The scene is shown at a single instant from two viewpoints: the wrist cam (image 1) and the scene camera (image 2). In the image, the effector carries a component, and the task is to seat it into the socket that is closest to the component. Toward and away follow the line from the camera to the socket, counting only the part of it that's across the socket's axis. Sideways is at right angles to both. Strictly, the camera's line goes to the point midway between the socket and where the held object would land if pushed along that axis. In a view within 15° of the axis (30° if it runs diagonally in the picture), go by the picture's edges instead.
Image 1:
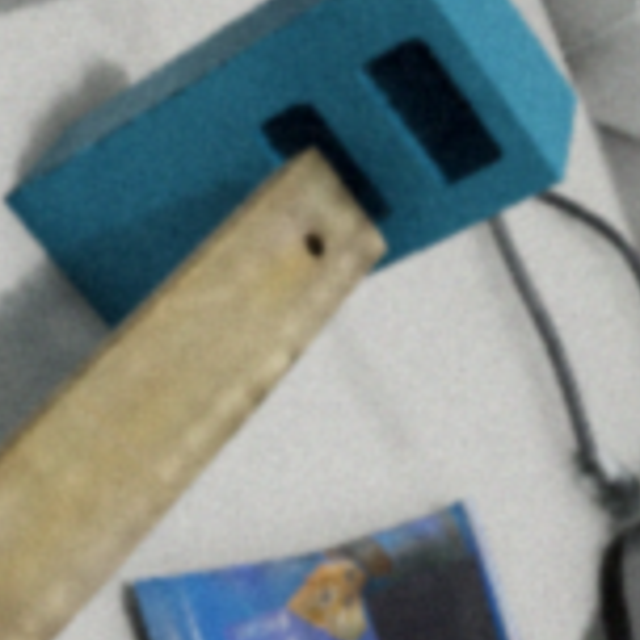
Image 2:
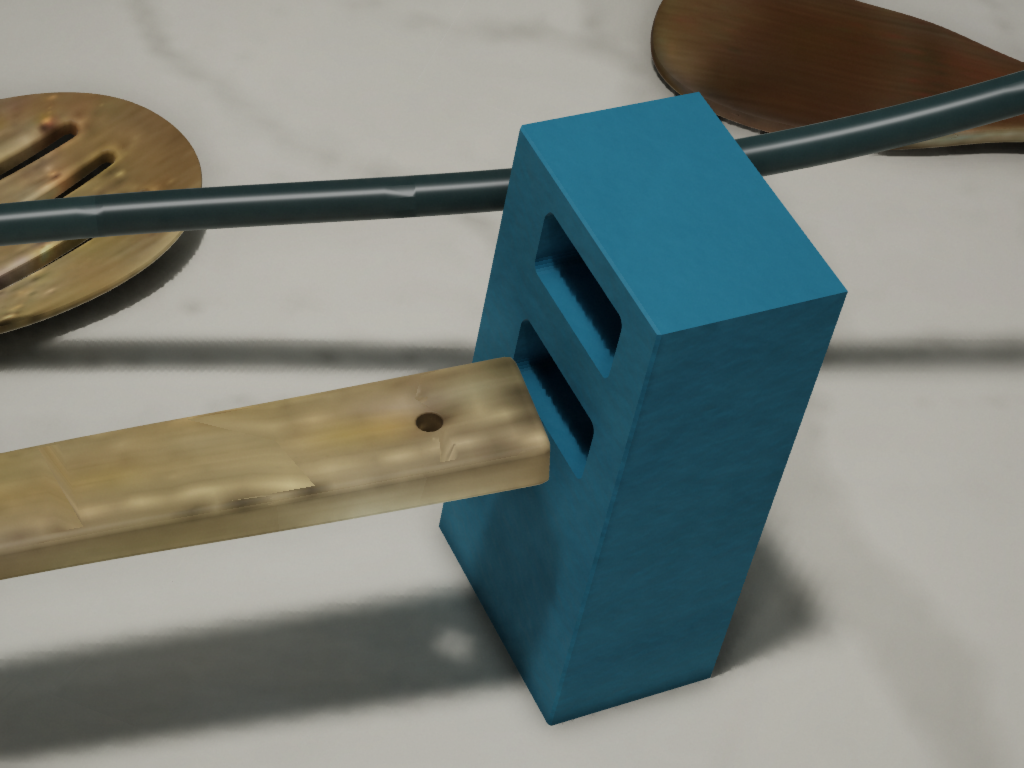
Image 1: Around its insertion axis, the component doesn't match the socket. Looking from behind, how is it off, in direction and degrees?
Counter-clockwise by 5°
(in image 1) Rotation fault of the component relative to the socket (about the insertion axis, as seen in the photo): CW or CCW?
CCW
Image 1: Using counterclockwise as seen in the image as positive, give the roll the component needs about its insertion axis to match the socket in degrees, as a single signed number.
-5
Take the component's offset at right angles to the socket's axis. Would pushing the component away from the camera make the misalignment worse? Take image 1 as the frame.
Yes
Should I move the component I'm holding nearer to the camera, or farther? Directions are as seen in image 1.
I should move it nearer.
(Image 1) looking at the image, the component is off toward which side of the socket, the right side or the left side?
the right side
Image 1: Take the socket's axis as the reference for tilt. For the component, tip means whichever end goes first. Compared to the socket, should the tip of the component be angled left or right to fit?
Left.
